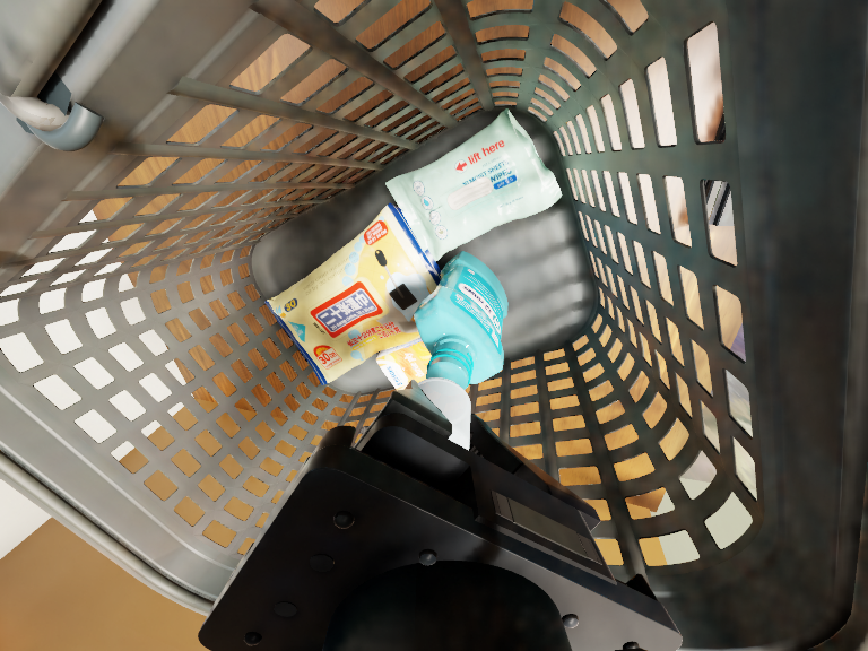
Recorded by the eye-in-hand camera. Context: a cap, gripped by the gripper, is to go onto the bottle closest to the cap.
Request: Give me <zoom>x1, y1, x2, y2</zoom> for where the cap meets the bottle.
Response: <zoom>370, 340, 490, 460</zoom>
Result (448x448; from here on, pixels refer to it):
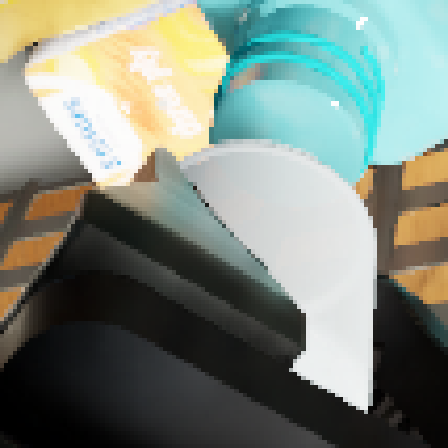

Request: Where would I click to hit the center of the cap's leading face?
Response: (256, 221)

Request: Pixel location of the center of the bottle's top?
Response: (284, 149)

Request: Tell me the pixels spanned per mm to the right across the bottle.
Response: 6.1

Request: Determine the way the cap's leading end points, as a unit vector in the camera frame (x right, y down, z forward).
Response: [0.10, -0.49, 0.86]

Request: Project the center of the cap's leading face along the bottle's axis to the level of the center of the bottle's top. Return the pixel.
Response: (288, 122)

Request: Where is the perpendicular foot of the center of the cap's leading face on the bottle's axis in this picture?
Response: (252, 250)

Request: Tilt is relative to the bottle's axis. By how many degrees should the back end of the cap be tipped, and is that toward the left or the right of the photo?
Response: 8°, toward the left.

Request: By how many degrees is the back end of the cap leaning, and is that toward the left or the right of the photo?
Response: 8°, toward the right.

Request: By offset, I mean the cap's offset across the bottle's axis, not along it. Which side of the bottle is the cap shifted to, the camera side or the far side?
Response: The camera side, 5.7 mm.
